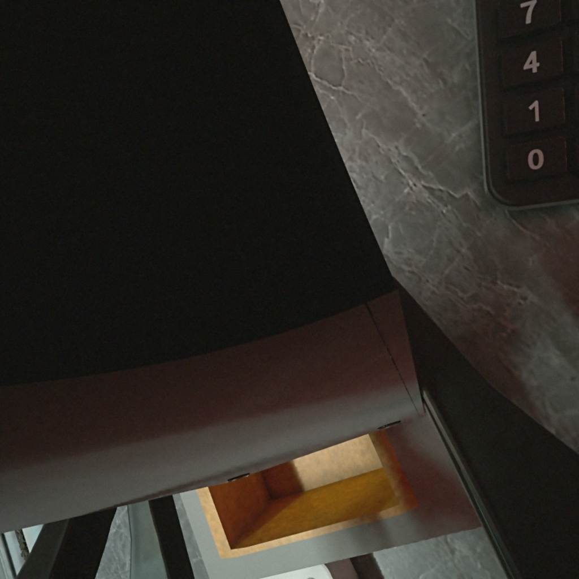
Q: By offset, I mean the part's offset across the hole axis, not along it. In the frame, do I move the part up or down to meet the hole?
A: down

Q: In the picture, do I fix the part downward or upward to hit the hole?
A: Fix it downward in the picture.

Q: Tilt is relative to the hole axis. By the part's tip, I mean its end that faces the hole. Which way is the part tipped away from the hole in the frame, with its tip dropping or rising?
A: dropping

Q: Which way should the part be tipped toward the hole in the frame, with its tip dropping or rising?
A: rising

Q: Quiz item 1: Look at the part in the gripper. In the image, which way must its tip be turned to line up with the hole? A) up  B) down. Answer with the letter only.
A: A

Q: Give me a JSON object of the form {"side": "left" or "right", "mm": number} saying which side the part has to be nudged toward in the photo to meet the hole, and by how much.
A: {"side": "left", "mm": 9}

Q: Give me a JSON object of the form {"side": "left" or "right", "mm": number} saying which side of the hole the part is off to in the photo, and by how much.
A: {"side": "right", "mm": 9}
